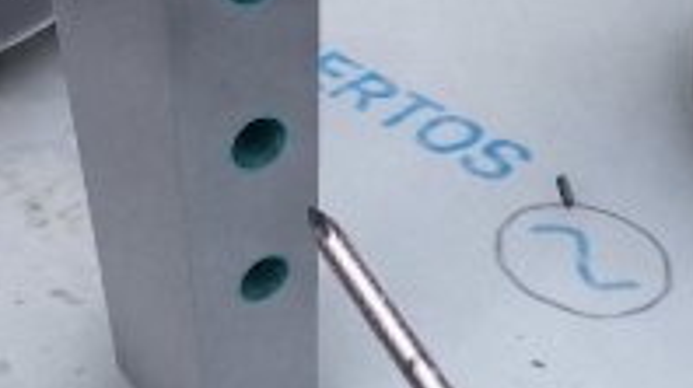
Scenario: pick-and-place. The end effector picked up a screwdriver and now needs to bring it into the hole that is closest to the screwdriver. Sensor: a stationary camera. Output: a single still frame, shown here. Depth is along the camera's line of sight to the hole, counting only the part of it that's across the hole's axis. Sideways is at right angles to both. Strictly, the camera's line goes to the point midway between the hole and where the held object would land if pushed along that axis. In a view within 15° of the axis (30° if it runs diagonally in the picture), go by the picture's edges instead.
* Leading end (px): (310, 208)
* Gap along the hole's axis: 14 mm
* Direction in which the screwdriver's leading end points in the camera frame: [-0.52, -0.73, 0.45]
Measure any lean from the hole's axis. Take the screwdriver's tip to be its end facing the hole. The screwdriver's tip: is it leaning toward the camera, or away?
toward
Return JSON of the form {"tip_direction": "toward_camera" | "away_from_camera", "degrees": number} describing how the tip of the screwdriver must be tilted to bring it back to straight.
{"tip_direction": "away_from_camera", "degrees": 8}
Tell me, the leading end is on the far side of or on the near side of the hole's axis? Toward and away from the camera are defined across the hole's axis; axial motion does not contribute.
Far side
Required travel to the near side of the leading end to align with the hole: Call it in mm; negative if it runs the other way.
1
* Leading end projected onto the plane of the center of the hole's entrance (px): (256, 157)
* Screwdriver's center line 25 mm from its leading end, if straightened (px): (428, 319)
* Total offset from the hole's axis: 2 mm
